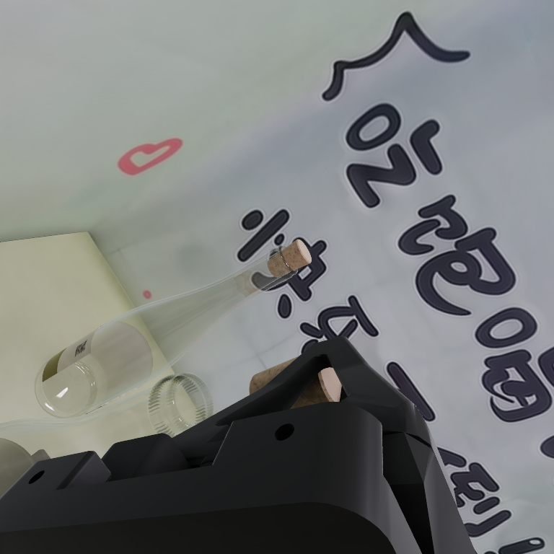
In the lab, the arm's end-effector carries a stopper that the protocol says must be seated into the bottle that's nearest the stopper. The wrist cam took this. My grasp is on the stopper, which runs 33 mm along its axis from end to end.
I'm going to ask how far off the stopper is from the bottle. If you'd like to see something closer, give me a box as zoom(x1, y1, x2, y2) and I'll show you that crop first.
zoom(170, 280, 420, 530)
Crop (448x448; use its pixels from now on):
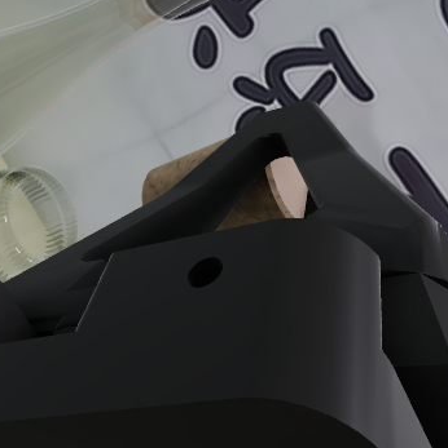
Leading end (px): (160, 204)
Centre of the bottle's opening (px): (44, 216)
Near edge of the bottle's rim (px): (15, 227)
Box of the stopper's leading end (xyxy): [139, 168, 179, 242]
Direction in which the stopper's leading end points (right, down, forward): [-0.85, 0.35, 0.40]
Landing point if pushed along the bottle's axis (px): (53, 251)
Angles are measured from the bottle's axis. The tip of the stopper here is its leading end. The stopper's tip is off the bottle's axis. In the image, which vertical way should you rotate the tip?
Down
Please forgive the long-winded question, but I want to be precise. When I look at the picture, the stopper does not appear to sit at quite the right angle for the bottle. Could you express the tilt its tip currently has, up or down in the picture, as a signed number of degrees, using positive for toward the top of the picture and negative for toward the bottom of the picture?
+7°
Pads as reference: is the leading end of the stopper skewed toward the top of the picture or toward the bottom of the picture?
Down
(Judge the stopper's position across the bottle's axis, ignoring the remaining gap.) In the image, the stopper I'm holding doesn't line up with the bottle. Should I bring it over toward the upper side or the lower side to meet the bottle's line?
upper
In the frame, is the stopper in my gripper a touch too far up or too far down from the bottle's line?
down
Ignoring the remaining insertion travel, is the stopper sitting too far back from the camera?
No.
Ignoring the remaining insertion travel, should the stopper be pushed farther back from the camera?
Yes.
